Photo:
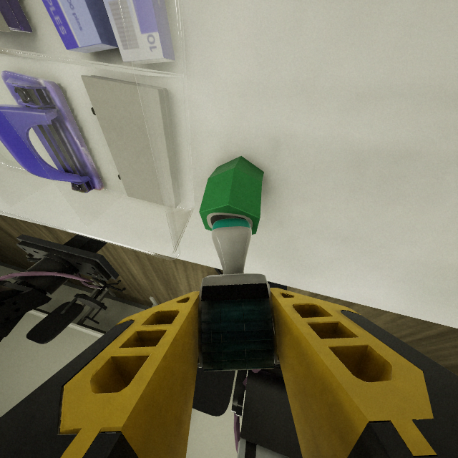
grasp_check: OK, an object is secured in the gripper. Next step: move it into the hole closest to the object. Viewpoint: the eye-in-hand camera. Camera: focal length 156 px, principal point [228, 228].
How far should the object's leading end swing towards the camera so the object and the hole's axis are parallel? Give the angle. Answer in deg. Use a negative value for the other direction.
1

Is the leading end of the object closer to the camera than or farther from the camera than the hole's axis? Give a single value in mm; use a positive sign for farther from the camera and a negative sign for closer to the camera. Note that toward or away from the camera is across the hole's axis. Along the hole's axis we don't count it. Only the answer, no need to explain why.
-5.3

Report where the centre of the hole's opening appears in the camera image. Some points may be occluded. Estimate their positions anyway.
[229, 224]

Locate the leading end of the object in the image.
[231, 223]

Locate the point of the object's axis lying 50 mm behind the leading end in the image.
[235, 299]

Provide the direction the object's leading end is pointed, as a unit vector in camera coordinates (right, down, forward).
[-0.04, -0.88, 0.48]

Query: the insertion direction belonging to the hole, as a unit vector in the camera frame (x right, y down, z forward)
[0.13, -0.88, 0.46]

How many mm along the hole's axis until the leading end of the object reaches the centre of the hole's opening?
2.2 mm
